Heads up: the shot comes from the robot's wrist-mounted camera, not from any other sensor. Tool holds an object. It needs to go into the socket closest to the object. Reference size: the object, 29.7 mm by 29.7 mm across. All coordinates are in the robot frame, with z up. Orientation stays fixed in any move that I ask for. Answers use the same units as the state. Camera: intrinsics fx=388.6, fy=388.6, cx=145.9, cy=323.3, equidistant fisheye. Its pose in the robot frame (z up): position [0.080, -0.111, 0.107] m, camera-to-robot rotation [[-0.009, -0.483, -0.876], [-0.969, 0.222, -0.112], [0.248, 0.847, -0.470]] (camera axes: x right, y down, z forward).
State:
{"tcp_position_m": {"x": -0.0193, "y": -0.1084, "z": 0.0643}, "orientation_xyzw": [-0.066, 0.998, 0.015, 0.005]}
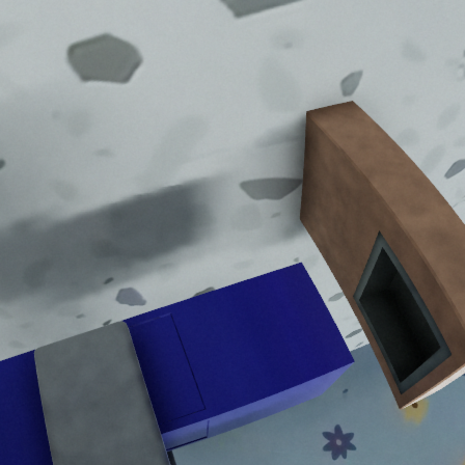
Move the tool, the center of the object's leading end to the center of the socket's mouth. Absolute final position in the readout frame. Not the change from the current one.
{"x": -0.0169, "y": -0.1366, "z": 0.0685}
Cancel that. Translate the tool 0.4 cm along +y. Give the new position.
{"x": -0.0193, "y": -0.1044, "z": 0.0643}
